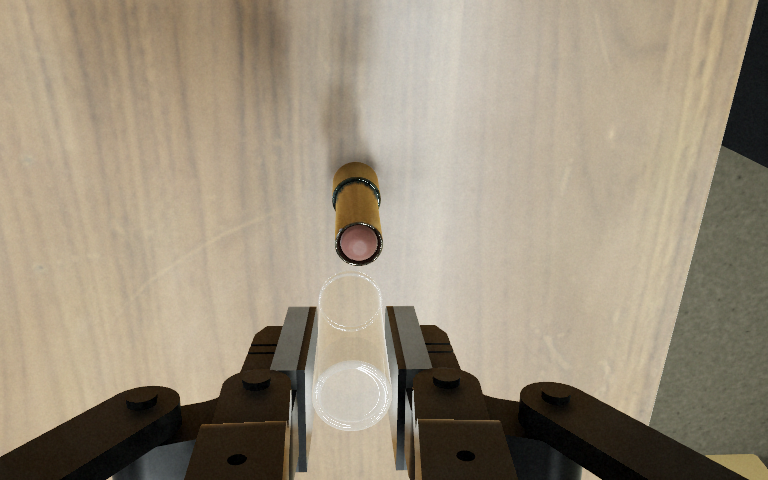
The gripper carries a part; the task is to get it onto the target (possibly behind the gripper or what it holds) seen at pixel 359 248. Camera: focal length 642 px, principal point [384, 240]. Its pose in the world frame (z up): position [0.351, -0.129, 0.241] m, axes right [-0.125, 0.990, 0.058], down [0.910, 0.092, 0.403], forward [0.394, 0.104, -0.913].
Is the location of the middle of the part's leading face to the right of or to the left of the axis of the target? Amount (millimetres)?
Left, 3.2 mm

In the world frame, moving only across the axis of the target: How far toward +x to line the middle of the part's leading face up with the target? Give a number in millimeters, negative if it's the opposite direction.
-9.5

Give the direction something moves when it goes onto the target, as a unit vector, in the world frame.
[0.00, 0.00, -1.00]

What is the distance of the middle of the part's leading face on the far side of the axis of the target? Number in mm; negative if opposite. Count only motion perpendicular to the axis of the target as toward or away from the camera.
+9.2

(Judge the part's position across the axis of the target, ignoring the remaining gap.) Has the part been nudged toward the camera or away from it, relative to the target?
Away from it

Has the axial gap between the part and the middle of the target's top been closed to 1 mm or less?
No

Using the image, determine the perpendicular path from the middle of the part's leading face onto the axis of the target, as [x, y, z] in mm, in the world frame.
[-9.5, 1.9, 0.0]
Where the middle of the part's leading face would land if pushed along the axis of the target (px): [349, 276]
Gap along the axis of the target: 14.5 mm
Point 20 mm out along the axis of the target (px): [360, 278]
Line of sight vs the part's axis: 23.5°

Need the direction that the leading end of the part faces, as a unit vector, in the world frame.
[0.09, 0.01, -1.00]

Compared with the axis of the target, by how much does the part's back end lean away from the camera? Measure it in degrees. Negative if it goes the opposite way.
-5.5
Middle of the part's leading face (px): [350, 298]
